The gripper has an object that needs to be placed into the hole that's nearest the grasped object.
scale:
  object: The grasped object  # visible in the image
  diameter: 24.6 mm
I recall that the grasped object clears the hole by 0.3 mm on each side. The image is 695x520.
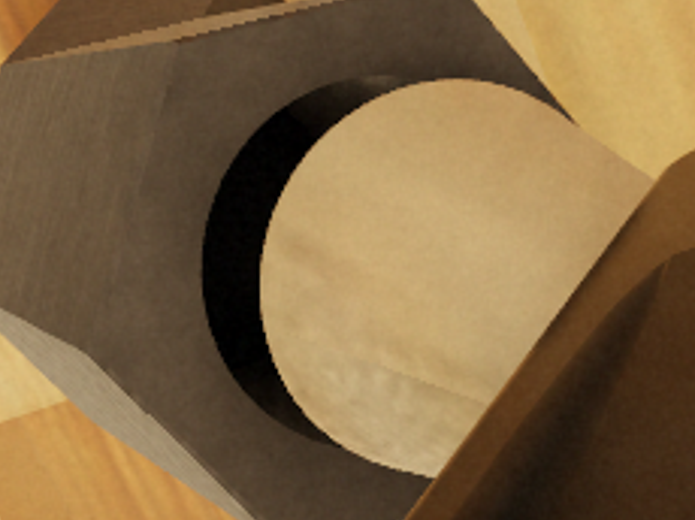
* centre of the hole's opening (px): [380, 262]
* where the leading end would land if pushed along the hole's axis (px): [384, 263]
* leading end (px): [448, 275]
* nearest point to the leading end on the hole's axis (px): [443, 275]
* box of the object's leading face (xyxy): [257, 79, 624, 468]
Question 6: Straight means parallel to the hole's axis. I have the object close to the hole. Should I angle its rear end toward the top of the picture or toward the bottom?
Top
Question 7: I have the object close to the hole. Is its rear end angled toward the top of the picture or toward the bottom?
Bottom
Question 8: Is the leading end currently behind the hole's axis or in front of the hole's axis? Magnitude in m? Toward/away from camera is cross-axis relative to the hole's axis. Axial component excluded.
behind, 0.0003 m
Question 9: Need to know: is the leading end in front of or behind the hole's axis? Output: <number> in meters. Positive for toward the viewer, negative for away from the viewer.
-0.0003
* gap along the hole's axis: 0.0098 m
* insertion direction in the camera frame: [-0.42, -0.02, 0.91]
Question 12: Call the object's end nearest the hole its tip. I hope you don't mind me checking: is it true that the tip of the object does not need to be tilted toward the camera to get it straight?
No
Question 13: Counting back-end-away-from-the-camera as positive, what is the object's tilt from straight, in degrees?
-4.4 degrees
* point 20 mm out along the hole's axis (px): [522, 290]
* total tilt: 6.9°
